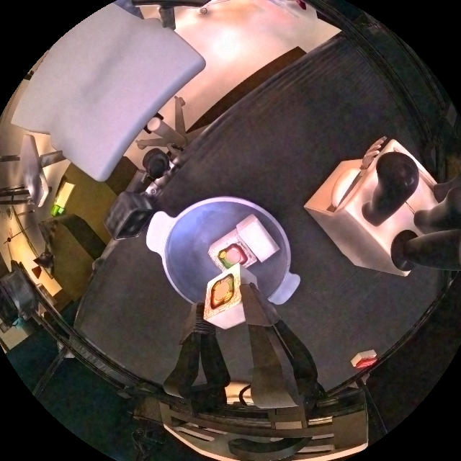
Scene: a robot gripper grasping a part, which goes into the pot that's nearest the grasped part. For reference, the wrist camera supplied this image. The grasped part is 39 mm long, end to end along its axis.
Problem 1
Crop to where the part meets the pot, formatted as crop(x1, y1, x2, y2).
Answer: crop(120, 140, 340, 360)
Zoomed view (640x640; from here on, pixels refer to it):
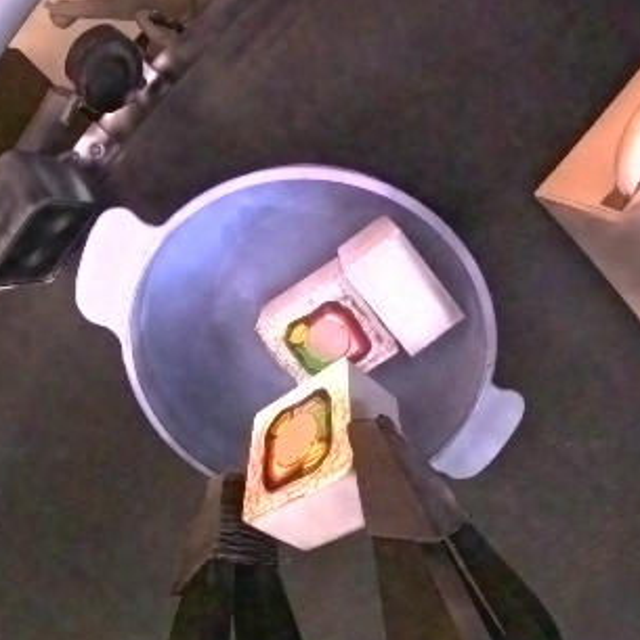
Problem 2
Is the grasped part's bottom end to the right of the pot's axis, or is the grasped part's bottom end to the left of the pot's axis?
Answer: right
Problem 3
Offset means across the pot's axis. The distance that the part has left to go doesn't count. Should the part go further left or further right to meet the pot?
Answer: left
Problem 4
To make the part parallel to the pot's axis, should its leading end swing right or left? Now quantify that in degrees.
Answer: right, 1 degree
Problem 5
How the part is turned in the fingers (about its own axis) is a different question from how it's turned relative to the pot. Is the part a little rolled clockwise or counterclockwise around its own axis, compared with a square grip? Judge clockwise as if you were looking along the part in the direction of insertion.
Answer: counterclockwise
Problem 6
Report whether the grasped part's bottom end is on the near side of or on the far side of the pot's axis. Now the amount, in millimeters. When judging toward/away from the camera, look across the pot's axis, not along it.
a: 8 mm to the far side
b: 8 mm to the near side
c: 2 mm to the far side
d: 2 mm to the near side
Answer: a
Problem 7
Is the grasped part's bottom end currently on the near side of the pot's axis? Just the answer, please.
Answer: no
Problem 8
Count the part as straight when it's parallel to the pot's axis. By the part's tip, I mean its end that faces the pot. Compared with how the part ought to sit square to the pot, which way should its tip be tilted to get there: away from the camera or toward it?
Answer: Away from the camera
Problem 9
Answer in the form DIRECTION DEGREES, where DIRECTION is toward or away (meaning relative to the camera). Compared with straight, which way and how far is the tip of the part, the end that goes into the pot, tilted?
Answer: toward 15
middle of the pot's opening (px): (307, 364)
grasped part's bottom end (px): (323, 405)
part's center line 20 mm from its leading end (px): (324, 458)
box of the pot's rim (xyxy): [132, 178, 485, 499]
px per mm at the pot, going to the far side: 2.8
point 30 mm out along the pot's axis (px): (302, 418)
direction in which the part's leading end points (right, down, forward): [0.00, -0.52, 0.85]
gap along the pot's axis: 10 mm
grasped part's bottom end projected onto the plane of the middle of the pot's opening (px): (324, 387)
